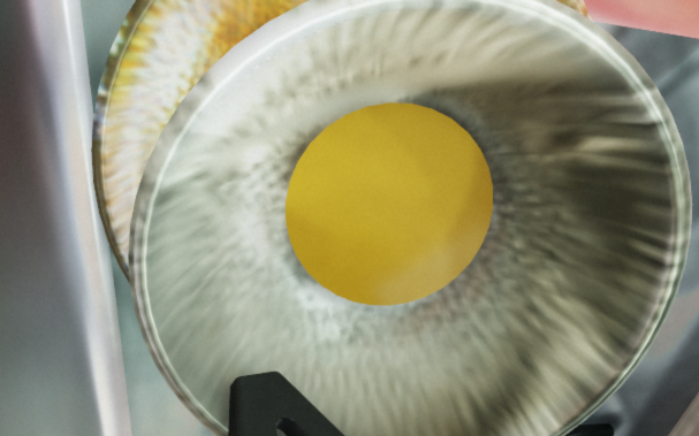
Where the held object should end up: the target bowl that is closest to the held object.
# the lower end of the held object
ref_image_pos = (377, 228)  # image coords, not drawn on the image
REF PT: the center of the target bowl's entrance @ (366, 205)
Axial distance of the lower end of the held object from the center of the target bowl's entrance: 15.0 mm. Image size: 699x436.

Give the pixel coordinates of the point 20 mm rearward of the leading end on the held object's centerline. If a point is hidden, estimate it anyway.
(387, 251)
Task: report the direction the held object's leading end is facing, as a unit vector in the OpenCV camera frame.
[-0.03, -0.42, 0.91]
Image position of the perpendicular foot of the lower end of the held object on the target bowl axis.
(377, 221)
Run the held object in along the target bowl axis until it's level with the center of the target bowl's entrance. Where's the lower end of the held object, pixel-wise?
(367, 212)
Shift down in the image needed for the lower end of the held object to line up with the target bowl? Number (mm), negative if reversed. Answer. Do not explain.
-2.4
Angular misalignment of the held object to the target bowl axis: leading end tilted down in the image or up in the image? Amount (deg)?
4 deg down
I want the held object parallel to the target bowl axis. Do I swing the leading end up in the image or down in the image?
Up
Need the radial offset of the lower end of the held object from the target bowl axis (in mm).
2.4
